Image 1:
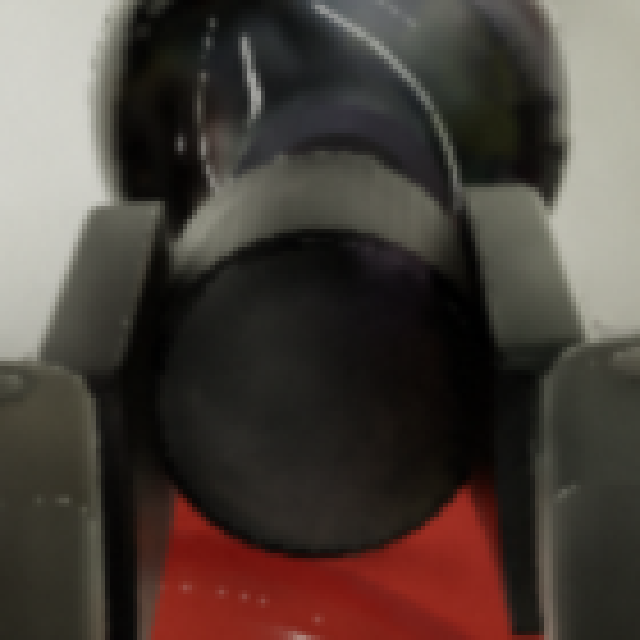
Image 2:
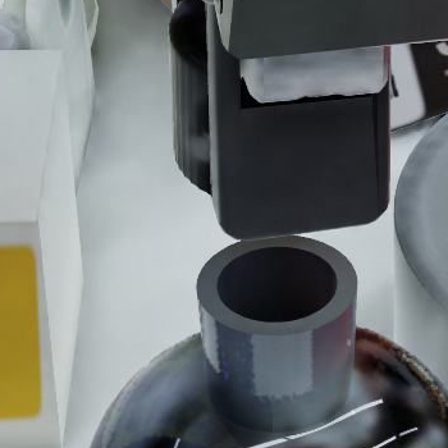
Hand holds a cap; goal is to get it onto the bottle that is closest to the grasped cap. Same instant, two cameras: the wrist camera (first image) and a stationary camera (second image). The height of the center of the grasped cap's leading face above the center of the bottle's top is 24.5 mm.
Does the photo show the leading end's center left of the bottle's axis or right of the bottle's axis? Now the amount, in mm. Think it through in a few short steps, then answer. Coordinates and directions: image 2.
Leading end at [275, 147], bottle at [276, 283]
Gap along the axis ≈ 24.5 mm
Pushed straight on, it lands at [281, 292]
Its miss has a component of 3.8 px right
Scale that way ≈ 7.35 px/mm
Offset = 3.8 / 7.35 = 0.5 mm
Answer: Right, 0.5 mm

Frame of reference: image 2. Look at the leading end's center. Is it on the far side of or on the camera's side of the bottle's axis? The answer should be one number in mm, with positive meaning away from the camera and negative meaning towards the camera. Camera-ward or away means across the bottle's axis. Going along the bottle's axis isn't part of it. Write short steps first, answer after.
Image 2: leading end at [275, 147], bottle at [276, 283]
Image 1: leading end at [320, 303], bottle at [337, 212]
Let g be the gap along the axis, d the offset away from image 2's camera, and s the offset to the right in image 2
s ≈ 0.5 mm
In image 2 it looks 17.9 mm out along the axis: 0.78 g + 0.62 d = 17.9
In image 1 it looks -2.0 mm across the axis (right is positive): 0.98 d - 0.18 s = -2.0
Solving: g = 24.5 mm, d = -1.9 mm
Answer: -1.9

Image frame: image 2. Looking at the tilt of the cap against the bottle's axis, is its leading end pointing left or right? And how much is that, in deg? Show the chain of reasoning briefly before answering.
Leading end at [275, 147]
10 mm back along its center line: [272, 85]
If it were straight, that would be at [273, 85]
The difference has a component of 1.0 px left
At about 7.75 px/mm, that's 1.0 / 7.75 = 0.1 mm
Its rear end leans asin(0.1 / 10) = 1° that way, so its leading end points right
Answer: Right, 1 deg

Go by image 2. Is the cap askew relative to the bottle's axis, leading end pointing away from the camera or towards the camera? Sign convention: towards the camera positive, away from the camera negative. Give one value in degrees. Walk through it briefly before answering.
Leading end at [275, 147]
10 mm back along its center line: [272, 85]
If it were straight, that would be at [273, 85]
The difference has a component of 0.0 px away from the camera
At about 4.41 px/mm, that's 0.0 / 4.41 = 0.0 mm
Its rear end leans asin(0.0 / 10) = 0° that way
Answer: 0
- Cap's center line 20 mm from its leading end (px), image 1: [323, 396]
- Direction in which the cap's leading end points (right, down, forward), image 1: [-0.03, -0.14, 0.99]
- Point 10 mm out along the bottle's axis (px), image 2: [274, 225]
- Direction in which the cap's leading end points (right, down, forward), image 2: [-0.03, 0.79, 0.61]
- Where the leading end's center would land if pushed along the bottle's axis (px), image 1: [317, 215]
